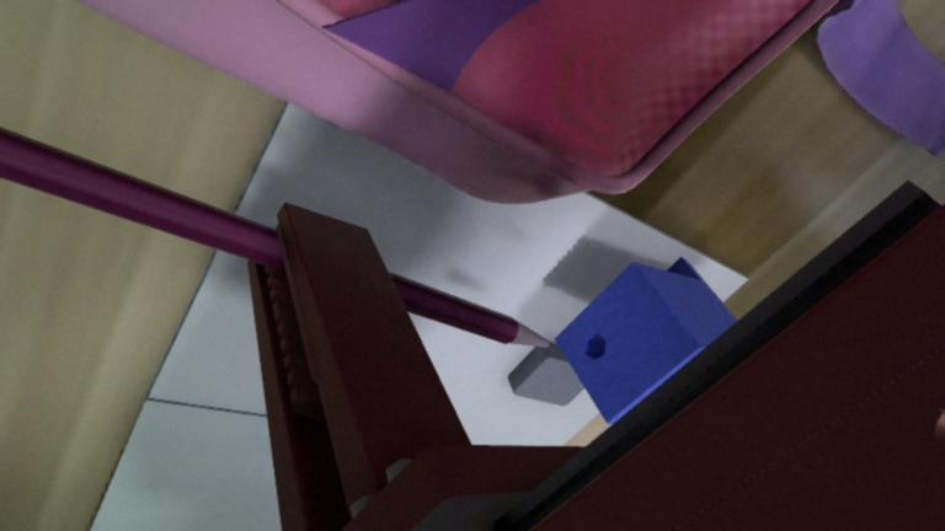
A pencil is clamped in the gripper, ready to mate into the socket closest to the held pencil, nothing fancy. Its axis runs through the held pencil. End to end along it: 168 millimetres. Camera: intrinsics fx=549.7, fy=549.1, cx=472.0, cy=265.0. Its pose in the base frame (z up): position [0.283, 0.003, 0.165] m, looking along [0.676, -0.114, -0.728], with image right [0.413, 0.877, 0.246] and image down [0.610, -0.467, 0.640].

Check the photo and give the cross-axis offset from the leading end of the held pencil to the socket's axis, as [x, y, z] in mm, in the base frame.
[-0.6, 0.6, -0.9]
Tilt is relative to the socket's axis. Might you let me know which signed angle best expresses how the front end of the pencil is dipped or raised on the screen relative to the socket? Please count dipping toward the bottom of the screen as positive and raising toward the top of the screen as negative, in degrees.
+11°
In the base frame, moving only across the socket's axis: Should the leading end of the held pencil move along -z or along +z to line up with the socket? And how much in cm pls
0.1 cm -z
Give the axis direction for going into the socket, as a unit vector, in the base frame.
[0.84, 0.48, -0.23]
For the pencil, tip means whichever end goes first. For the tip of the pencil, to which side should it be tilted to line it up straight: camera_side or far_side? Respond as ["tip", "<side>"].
["tip", "far_side"]
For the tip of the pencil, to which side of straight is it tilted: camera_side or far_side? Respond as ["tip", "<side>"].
["tip", "camera_side"]
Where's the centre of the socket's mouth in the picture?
(594, 345)
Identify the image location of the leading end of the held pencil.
(556, 347)
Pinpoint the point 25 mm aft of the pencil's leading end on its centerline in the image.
(500, 327)
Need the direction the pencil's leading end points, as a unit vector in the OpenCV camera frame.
[0.75, 0.32, 0.58]
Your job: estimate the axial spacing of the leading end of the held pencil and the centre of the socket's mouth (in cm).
2.2
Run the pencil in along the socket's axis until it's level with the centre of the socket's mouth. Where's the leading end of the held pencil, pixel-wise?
(594, 349)
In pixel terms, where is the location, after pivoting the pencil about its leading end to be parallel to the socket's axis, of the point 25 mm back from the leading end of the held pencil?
(503, 344)
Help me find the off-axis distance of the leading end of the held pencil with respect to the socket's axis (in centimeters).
0.1
